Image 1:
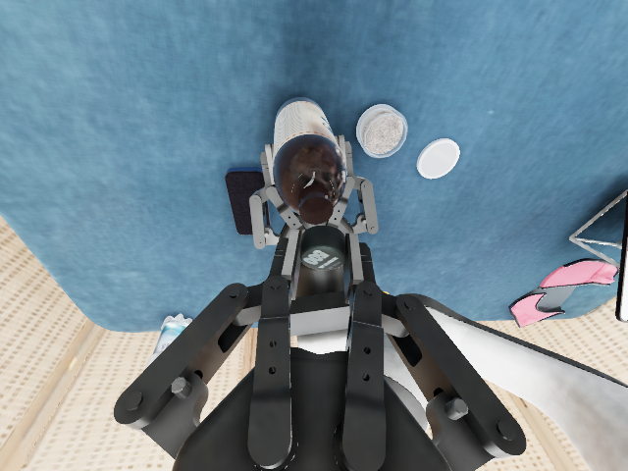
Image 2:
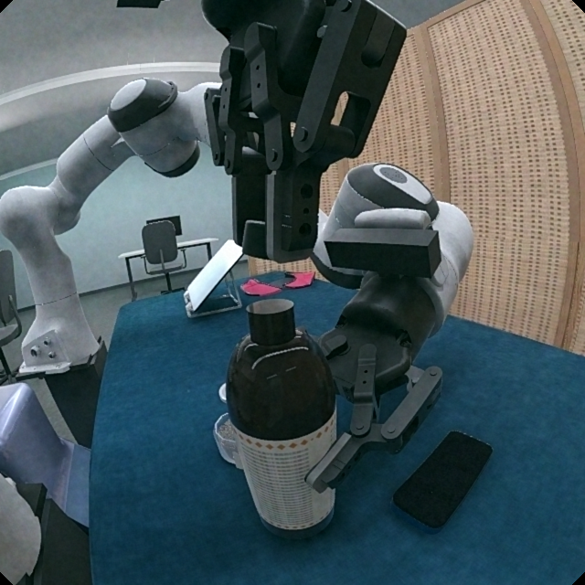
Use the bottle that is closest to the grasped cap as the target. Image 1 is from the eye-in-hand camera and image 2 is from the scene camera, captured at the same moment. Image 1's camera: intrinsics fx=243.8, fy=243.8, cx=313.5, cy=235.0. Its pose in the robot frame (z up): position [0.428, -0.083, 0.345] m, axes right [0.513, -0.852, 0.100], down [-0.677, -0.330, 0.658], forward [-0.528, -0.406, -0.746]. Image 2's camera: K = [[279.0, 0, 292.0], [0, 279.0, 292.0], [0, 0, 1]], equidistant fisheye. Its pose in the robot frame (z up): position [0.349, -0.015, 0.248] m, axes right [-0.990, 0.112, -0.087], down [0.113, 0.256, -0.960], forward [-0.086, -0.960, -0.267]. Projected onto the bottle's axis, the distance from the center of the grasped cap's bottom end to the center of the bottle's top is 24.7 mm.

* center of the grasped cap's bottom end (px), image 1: [323, 238]
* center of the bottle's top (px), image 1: [316, 211]
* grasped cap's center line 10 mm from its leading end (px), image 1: [322, 251]
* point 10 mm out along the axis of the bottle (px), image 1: [318, 220]
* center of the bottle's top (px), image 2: [269, 305]
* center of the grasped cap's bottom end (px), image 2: [269, 255]
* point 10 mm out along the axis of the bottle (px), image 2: [267, 286]
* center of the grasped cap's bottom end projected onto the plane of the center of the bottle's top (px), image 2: [274, 302]
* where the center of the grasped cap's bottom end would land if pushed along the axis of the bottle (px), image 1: [319, 215]
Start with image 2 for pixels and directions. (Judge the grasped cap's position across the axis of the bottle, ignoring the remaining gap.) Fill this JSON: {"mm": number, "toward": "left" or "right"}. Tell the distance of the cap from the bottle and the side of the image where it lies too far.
{"mm": 2.4, "toward": "right"}
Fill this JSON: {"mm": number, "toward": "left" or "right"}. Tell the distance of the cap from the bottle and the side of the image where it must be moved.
{"mm": 2.4, "toward": "left"}
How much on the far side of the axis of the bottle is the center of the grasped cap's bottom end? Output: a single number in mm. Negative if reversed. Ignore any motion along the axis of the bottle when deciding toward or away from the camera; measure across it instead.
3.7
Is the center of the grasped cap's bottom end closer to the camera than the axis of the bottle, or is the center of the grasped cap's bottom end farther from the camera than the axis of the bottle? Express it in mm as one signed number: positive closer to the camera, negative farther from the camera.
-3.7
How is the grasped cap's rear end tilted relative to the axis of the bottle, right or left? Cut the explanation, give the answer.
right
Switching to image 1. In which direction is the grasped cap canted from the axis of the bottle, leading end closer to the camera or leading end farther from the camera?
closer
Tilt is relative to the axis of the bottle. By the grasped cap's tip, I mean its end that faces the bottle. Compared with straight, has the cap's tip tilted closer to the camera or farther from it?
Closer to the camera.
